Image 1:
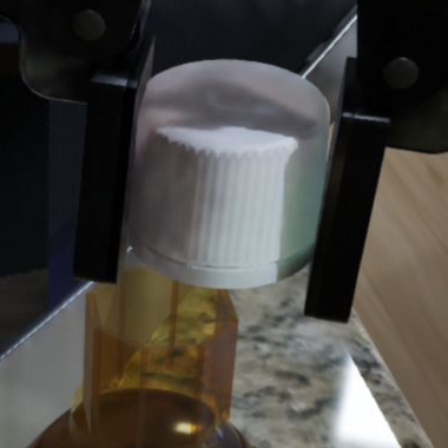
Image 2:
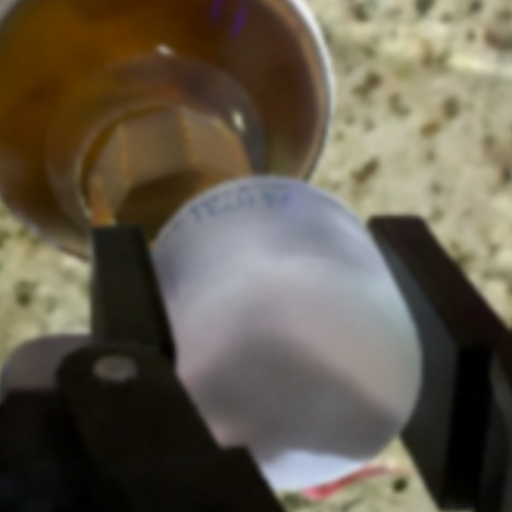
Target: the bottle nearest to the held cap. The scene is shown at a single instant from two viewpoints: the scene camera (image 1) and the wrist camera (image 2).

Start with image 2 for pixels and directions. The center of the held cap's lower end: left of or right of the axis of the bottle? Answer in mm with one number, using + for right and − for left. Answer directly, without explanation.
+8.9
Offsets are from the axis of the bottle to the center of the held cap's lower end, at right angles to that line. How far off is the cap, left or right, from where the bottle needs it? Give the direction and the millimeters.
8.9 mm right
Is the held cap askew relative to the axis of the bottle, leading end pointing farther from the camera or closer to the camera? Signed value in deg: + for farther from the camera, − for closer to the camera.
+1
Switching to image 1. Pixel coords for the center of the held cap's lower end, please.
[221, 236]
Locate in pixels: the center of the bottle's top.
[161, 306]
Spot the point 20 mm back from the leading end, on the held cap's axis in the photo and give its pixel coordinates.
[228, 126]
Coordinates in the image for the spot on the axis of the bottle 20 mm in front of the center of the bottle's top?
[167, 203]
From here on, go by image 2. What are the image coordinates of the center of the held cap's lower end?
[262, 285]
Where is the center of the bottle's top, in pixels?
[183, 243]
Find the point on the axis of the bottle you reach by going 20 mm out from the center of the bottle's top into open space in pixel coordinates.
[195, 311]
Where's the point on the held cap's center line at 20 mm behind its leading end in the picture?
[282, 362]
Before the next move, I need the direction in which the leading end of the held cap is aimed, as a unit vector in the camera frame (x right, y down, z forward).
[0.04, -0.36, 0.93]
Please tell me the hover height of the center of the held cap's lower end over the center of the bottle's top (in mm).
14.5 mm
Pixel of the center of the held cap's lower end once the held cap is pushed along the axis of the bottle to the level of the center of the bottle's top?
[248, 238]
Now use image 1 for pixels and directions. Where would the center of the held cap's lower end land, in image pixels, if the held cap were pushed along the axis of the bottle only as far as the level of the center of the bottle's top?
[216, 310]
